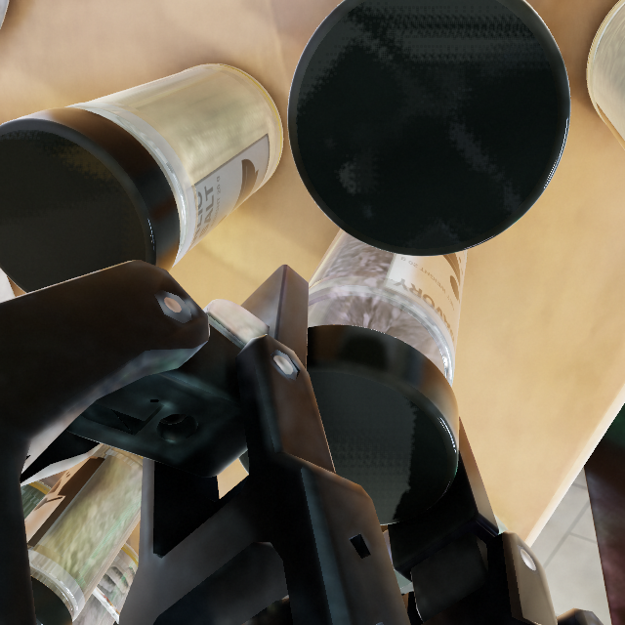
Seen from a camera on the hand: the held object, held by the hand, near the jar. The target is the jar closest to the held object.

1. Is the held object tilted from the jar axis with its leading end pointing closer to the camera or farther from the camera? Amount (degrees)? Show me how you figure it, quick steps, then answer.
Leading end at [349, 411]
10 mm back along its center line: [340, 446]
If it were straight, that would be at [338, 443]
The difference has a component of 1.9 px farther from the camera
At about 3.68 px/mm, that's 1.9 / 3.68 = 0.5 mm
Its tail end leans asin(0.5 / 10) = 3° that way, so its leading end points closer to the camera
Answer: 3° closer
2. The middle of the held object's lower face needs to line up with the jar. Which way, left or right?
Left
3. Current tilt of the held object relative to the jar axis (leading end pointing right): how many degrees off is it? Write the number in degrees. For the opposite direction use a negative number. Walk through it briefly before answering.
Leading end at [349, 411]
10 mm back along its center line: [340, 446]
If it were straight, that would be at [338, 443]
The difference has a component of 3.6 px right
At about 5.11 px/mm, that's 3.6 / 5.11 = 0.7 mm
Its tail end leans asin(0.7 / 10) = 4° that way, so its leading end points left
Answer: -4
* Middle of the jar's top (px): [359, 369]
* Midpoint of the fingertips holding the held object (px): [347, 365]
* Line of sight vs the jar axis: 37°
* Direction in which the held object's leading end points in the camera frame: [0.21, -0.55, 0.81]
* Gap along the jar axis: 18.0 mm
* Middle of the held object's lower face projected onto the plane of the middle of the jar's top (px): [365, 363]
